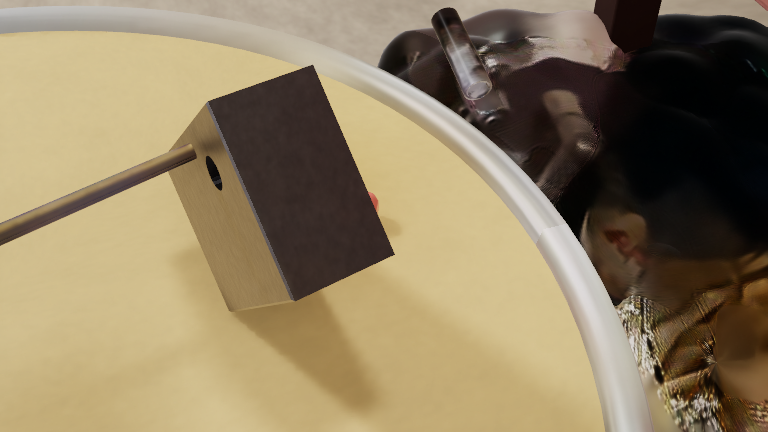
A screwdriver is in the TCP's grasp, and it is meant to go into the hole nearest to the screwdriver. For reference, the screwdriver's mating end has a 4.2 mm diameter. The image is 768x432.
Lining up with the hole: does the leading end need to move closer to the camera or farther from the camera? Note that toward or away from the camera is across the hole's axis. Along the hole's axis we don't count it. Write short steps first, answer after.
Leading end at [192, 150], hole at [214, 173]
Gap along the axis ≈ 1.5 mm
Pushed straight in, it lands at [198, 148]
Its miss has a component of 4.8 px farther from the camera
Scale that way ≈ 1.11 px/mm
Offset = 4.8 / 1.11 = 4.3 mm
Answer: closer
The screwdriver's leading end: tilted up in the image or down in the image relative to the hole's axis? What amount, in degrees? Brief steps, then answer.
Leading end at [192, 150]
30 mm back along its center line: [69, 204]
If it were straight, that would be at [67, 197]
The difference has a component of 7.3 px down in the image
At about 4.58 px/mm, that's 7.3 / 4.58 = 1.6 mm
Its tail end leans asin(1.6 / 30) = 3° that way, so its leading end points up in the image
Answer: up, 3 degrees
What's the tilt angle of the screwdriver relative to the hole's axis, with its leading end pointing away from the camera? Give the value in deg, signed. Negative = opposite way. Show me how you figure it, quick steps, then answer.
If it were straight, the screwdriver would be seen about 76° from end-on
It's seen about 77° from end-on
Its tail end leans 77 - 76 = 1° farther from the camera, so its leading end points closer to the camera
Answer: -1
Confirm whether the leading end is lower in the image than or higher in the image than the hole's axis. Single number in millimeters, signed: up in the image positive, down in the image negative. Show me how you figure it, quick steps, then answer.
Leading end at [192, 150], hole at [214, 173]
Gap along the axis ≈ 1.5 mm
Pushed straight in, it lands at [198, 148]
Its miss has a component of 28.4 px up in the image
Scale that way ≈ 4.33 px/mm
Offset = 28.4 / 4.33 = 6.6 mm
Answer: 6.6
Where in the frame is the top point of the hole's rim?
[206, 155]
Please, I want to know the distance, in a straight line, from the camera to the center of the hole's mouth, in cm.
20.8 cm
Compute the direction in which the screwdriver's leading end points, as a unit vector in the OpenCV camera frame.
[0.83, -0.42, 0.37]
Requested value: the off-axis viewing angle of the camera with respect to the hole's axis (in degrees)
75 degrees
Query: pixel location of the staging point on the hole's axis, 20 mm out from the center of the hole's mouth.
[131, 204]
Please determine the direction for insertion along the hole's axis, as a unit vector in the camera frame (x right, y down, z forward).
[0.83, -0.37, 0.41]
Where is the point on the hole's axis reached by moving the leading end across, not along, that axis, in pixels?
[207, 175]
